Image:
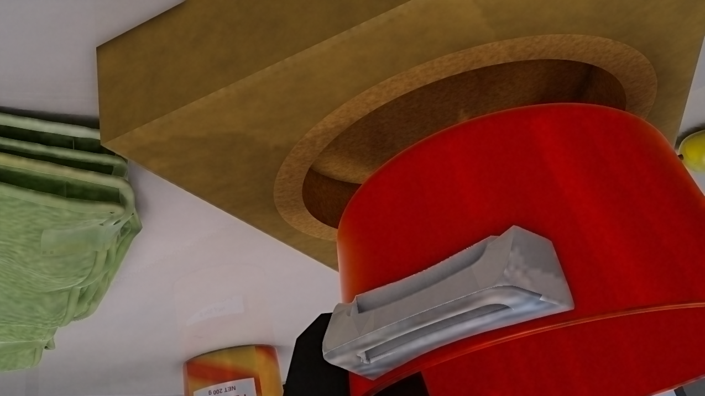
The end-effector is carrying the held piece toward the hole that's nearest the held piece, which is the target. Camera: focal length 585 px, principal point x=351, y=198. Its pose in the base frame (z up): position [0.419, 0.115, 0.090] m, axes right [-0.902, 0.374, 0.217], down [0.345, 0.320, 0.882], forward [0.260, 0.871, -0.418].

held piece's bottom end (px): x=493, y=199
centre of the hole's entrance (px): x=461, y=166
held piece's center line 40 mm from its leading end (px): x=544, y=355
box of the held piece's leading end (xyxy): [345, 97, 648, 267]
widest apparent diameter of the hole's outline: 338 px
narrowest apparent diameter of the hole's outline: 142 px
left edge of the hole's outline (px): x=314, y=217
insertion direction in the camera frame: [-0.22, -0.88, 0.42]
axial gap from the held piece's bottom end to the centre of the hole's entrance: 12.1 mm
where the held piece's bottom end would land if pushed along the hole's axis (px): x=478, y=158
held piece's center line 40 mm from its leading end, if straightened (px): x=550, y=358

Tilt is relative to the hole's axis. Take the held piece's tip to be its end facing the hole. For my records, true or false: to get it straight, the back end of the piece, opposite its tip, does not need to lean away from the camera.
False

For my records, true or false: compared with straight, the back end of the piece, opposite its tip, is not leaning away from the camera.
True

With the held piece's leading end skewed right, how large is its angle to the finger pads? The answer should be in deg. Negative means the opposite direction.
-5

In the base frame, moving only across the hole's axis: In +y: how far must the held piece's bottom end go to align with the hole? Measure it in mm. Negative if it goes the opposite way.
0.6

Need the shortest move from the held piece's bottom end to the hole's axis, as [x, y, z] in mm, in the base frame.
[4.8, 0.6, 0.0]

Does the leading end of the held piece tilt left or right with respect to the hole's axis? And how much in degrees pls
right, 1 deg

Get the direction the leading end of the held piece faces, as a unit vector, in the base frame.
[-0.02, 0.13, -0.99]

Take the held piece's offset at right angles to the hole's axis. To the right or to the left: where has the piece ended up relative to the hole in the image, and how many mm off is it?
To the right, 4.8 mm
